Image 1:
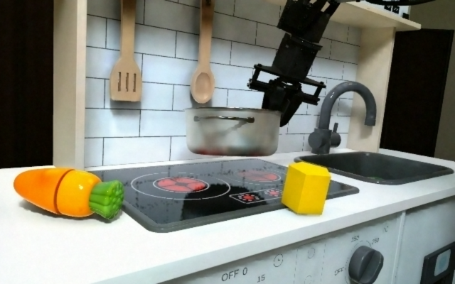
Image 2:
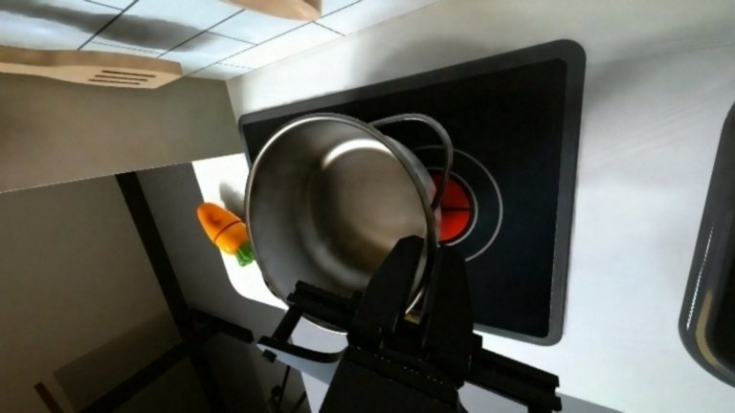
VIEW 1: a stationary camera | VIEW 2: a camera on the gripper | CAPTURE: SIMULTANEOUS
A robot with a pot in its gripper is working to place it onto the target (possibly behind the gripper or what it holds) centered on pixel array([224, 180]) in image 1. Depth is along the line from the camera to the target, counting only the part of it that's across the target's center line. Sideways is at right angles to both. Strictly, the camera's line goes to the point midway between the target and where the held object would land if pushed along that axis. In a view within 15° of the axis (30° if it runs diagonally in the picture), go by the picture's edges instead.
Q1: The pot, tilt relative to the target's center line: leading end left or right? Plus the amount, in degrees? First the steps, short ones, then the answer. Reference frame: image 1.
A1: Leading end at x=231, y=154
50 mm back along its center line: x=233, y=113
If it were straight, that would be at x=235, y=113
The difference has a component of 1.8 px left
At about 0.83 px/mm, that's 1.8 / 0.83 = 2.2 mm
Its rear end leans asin(2.2 / 50) = 3° that way, so its leading end points right
Final answer: right, 3 deg

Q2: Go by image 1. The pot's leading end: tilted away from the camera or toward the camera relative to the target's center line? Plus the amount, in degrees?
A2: toward, 8 deg

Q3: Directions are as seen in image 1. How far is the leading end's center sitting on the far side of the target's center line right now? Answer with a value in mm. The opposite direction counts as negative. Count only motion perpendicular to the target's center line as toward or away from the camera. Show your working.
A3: Image 1: leading end at x=231, y=154, target at x=224, y=180
Image 2: leading end at x=366, y=212, target at x=366, y=212
Let g be the gap along the axis, d the offset away from image 1's camera, and s the offset to the right in image 1
s ≈ 6.2 mm
In image 1 it looks 32.1 mm out along the axis: 0.97 g + 0.25 d = 32.1
In image 2 it looks 0.3 mm out along the axis: 0.58 g - 0.76 d - 0.28 s = 0.3
Solving: g = 28.2 mm, d = 18.9 mm
Final answer: 18.9
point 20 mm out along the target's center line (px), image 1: x=225, y=163
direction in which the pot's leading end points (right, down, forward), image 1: [-0.03, 1.00, 0.01]
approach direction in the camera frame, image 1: [-0.08, 0.99, 0.15]
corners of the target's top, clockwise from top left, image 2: x=241, y=124, x=568, y=55, x=548, y=340, x=281, y=279
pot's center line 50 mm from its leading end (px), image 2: x=324, y=230
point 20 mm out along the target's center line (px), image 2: x=354, y=220
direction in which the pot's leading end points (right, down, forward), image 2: [0.45, -0.18, 0.88]
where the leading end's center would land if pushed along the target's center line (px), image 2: x=383, y=200
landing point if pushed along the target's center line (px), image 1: x=230, y=177

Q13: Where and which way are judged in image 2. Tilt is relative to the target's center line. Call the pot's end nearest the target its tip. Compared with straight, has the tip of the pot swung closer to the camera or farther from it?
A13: farther

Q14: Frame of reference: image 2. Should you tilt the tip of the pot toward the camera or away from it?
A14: toward
